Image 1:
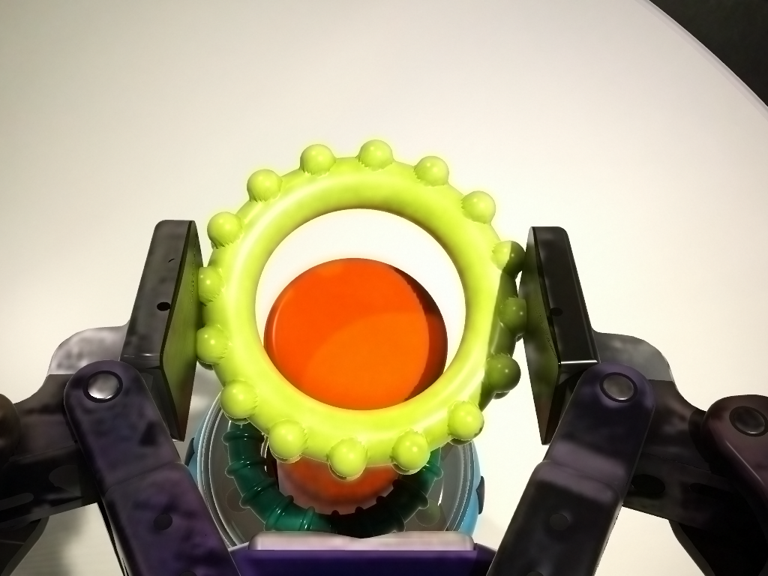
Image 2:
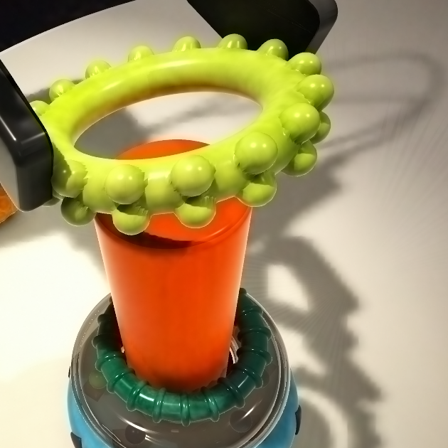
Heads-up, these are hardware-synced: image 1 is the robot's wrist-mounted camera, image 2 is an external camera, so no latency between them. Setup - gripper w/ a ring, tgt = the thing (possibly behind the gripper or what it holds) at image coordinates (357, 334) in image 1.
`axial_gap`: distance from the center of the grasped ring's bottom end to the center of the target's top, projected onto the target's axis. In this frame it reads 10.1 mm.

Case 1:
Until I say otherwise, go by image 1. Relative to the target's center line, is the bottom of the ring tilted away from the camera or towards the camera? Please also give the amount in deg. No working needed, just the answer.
12° away
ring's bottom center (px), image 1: (360, 315)
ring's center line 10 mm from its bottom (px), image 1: (361, 303)
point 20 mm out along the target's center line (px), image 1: (363, 293)
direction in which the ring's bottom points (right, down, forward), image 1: [-0.05, 0.26, 0.97]
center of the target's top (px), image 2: (169, 183)
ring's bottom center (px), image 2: (167, 151)
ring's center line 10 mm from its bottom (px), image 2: (162, 110)
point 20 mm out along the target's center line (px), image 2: (166, 114)
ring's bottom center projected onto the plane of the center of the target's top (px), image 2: (169, 183)
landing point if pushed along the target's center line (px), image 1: (357, 334)
